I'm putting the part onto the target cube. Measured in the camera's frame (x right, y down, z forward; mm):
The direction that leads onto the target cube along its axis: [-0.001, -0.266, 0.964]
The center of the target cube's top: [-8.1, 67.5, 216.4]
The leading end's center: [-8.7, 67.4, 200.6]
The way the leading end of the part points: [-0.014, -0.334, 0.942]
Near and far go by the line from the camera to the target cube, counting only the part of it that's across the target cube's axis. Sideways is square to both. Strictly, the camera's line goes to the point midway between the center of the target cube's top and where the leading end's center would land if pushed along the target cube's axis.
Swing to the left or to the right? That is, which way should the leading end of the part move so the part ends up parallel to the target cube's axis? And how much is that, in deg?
1° right

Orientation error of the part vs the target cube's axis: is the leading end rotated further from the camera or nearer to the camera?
Nearer

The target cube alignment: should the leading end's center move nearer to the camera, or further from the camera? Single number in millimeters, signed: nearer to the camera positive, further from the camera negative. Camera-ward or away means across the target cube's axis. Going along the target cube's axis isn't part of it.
-4.3

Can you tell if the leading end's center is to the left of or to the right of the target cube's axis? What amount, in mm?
0.8 mm left
